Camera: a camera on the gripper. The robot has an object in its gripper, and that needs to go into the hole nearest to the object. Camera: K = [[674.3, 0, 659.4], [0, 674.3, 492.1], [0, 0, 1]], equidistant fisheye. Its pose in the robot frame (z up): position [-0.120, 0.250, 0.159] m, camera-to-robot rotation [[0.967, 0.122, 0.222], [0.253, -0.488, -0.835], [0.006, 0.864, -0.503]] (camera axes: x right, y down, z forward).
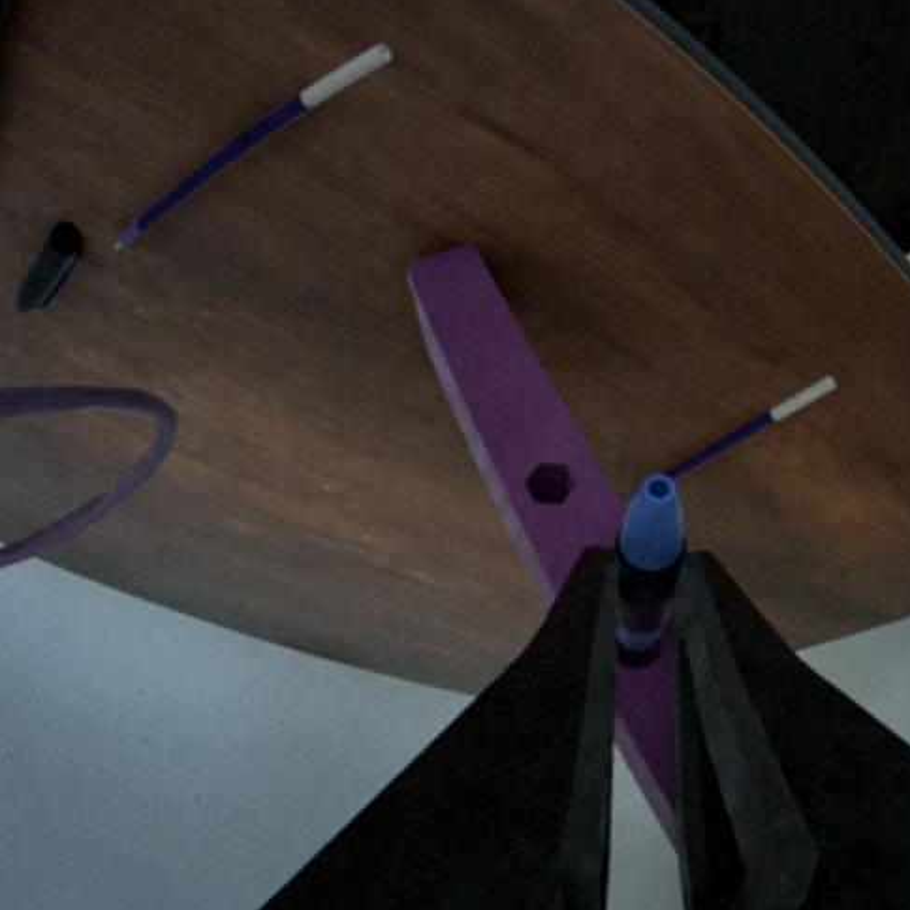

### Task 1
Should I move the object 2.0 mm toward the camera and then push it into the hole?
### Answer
Yes. It's already straight, so go ahead.
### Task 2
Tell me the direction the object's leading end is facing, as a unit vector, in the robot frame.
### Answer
[0.17, -0.98, 0.01]
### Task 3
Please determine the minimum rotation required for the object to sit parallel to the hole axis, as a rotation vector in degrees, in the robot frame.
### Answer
[1, 0, 0]
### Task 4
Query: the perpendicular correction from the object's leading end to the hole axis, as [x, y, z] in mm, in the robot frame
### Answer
[-0.5, -0.1, 2.0]
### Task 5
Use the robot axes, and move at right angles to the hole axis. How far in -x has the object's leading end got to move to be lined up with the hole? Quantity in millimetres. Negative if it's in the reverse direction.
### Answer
0.5
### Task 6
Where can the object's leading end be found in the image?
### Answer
(637, 629)
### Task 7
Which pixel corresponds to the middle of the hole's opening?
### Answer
(635, 639)
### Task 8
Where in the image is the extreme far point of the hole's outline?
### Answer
(638, 612)
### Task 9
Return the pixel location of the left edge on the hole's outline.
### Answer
(605, 635)
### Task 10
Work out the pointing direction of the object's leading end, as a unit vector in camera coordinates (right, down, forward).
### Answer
[-0.08, 0.51, 0.86]
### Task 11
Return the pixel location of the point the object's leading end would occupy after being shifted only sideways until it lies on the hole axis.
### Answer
(635, 639)
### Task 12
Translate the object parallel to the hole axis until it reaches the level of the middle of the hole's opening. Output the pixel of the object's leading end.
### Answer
(637, 630)
